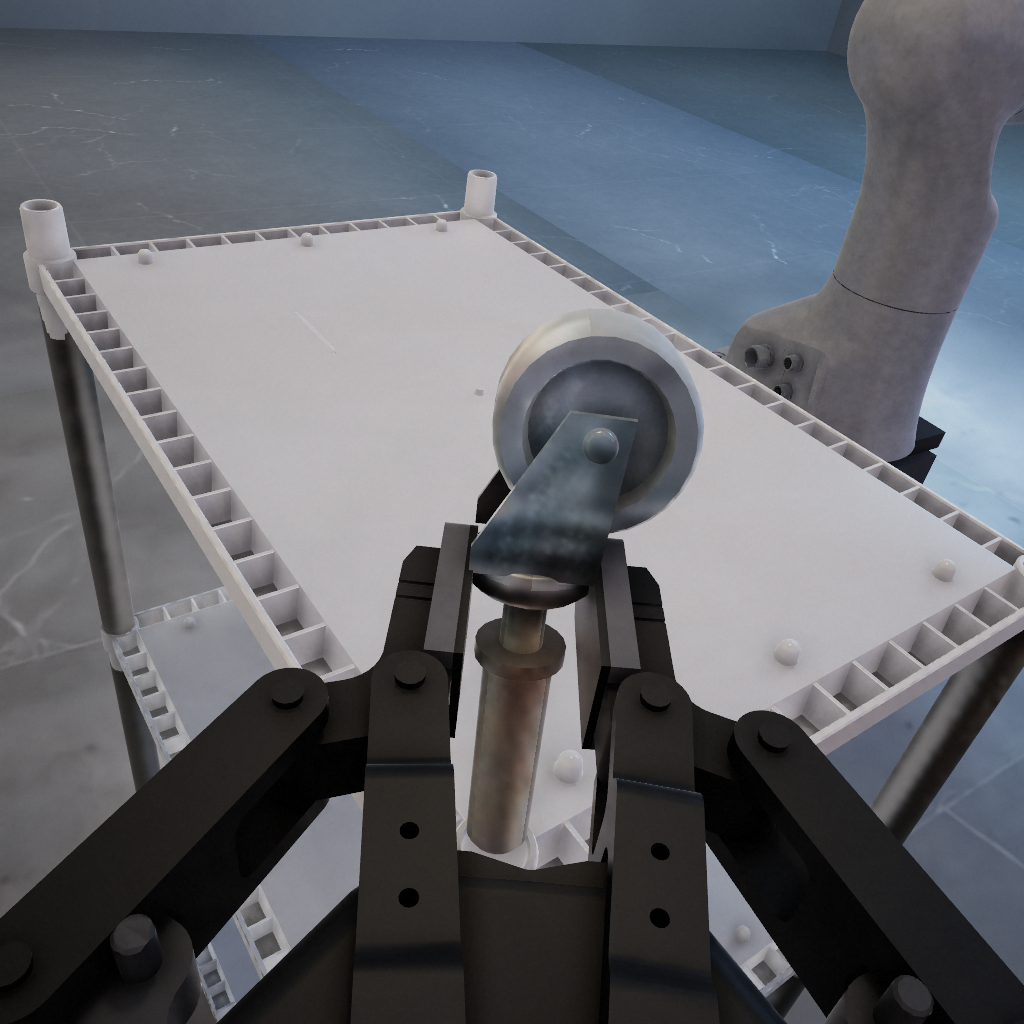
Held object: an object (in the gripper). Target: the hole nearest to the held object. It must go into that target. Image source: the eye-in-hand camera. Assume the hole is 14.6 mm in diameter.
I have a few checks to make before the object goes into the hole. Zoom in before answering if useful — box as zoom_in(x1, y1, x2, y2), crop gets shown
zoom_in(310, 670, 610, 970)
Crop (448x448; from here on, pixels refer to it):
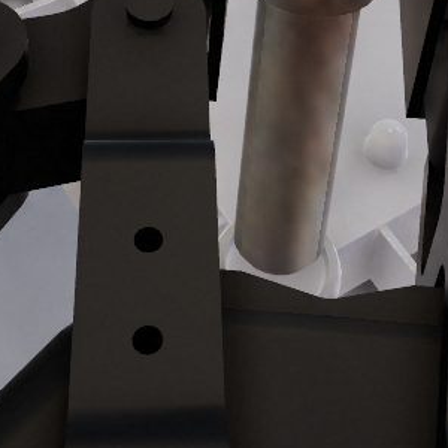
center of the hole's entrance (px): (277, 262)
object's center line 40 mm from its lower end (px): (315, 30)
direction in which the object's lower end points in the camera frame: [-0.14, 0.91, 0.38]
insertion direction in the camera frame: [-0.13, 0.79, 0.59]
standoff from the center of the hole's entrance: 2.2 mm
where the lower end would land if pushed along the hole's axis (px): (275, 260)
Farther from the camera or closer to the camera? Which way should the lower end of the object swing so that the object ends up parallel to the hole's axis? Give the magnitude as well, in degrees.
farther, 14°
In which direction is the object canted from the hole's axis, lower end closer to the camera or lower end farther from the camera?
closer
